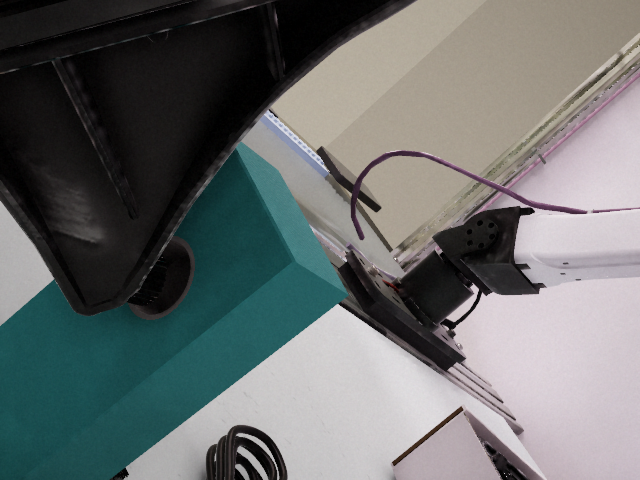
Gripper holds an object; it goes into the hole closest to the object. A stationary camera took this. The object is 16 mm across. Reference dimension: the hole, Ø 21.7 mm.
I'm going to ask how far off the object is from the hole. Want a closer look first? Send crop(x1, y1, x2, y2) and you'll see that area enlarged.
crop(90, 210, 240, 360)
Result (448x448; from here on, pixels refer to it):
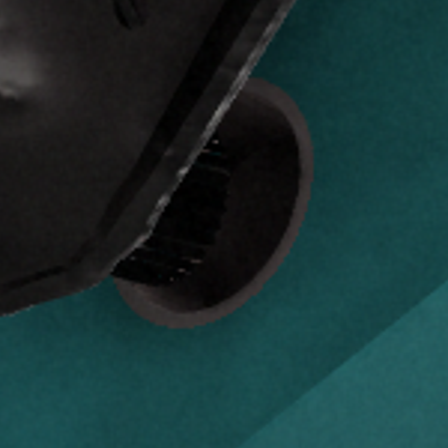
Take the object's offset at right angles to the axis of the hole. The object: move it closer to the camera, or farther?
Closer
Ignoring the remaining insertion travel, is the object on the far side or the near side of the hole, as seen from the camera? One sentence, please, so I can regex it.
It is on the far side.
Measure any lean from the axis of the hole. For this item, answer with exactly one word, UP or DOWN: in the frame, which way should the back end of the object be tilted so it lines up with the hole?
UP
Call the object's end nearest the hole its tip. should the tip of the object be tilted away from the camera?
yes
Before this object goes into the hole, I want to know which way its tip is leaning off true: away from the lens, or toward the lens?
Toward the lens
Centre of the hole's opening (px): [207, 199]
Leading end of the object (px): [178, 203]
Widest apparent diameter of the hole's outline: 235 px
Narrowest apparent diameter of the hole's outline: 163 px
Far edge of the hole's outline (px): [135, 166]
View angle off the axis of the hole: 46.8 degrees
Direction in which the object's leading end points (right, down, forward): [0.66, 0.25, 0.71]
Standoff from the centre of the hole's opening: 2 mm
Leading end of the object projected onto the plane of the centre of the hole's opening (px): [191, 209]
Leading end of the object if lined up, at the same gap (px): [194, 193]
